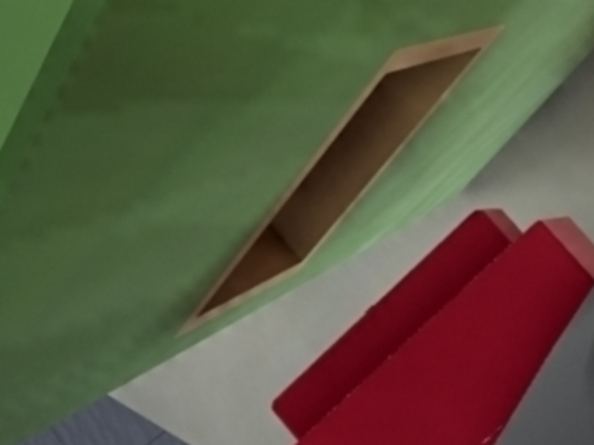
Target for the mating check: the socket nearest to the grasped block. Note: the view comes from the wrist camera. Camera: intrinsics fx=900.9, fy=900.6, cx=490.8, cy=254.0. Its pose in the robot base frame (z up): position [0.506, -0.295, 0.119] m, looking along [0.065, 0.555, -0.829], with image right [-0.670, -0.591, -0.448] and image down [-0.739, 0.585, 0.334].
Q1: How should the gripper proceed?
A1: Tilt the grasped block's back end 2° further from the camera, pivoting on its leading end. Turn it 20° anticlockwise, as seen from its back end. Move the grasped block 4 mm to the right and 4 mm further from the camera. Then guide it straight in.
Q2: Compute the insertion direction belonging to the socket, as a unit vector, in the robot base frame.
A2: [1.00, 0.00, 0.00]
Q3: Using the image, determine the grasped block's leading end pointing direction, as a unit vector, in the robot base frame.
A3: [1.00, 0.01, -0.04]
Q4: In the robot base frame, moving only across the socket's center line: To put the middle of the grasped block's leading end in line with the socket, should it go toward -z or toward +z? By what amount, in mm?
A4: 5 mm -z
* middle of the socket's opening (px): [335, 185]
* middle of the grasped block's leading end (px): [384, 303]
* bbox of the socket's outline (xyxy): [194, 47, 482, 319]
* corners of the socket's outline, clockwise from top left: [385, 73], [482, 47], [302, 262], [194, 319]
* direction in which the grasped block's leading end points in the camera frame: [-0.66, -0.74, 0.10]
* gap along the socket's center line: 11 mm
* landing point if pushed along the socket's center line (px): [296, 205]
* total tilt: 2°
